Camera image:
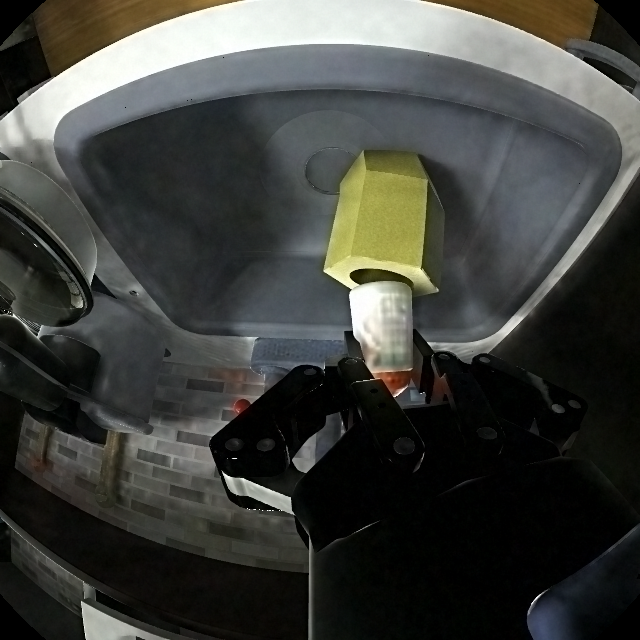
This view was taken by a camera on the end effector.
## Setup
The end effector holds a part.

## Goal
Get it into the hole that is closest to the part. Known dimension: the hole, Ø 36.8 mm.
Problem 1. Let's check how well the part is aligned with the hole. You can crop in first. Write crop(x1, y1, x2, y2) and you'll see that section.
crop(270, 240, 470, 440)
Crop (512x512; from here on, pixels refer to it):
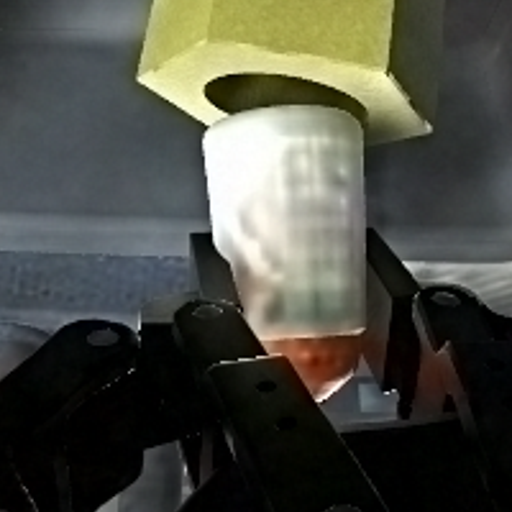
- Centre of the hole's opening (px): (285, 105)
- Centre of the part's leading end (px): (281, 125)
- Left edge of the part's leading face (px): (204, 130)
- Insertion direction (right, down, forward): [0.20, -0.97, 0.16]
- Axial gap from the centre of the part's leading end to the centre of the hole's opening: 3.8 mm
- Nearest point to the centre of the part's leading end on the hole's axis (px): (283, 122)
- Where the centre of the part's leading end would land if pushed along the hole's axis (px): (284, 109)
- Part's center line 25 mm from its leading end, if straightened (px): (262, 236)
